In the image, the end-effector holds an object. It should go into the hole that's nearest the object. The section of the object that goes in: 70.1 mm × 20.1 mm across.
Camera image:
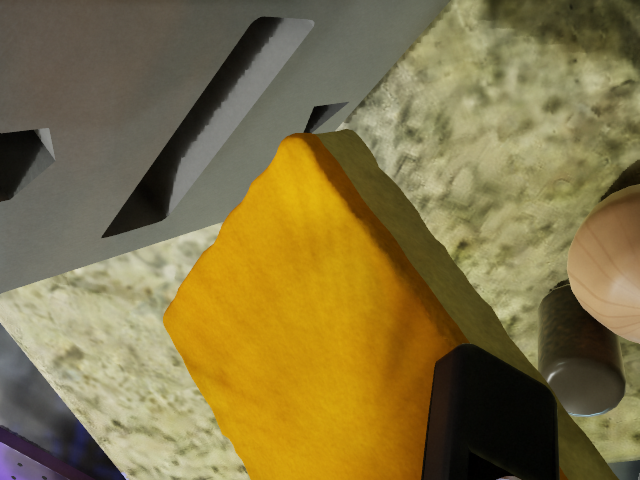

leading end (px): [243, 225]
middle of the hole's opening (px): [202, 137]
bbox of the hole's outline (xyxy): [99, 16, 319, 239]
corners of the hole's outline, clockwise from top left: [254, 16], [319, 19], [165, 220], [99, 239]
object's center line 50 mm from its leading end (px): [364, 410]
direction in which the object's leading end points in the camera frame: [-0.55, -0.78, 0.30]
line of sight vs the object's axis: 68°
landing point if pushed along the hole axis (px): [188, 152]

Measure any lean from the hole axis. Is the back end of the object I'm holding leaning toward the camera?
Yes.

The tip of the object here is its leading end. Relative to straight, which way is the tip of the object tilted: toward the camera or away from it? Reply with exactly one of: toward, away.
away

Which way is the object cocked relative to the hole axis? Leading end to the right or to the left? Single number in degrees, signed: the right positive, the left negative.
3

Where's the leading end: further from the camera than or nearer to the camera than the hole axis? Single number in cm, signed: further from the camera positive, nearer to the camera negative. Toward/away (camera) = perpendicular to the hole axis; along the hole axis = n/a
0.3

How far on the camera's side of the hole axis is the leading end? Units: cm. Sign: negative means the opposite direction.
-0.3

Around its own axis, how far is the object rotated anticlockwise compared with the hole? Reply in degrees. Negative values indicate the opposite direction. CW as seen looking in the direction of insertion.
5
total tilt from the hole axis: 8°
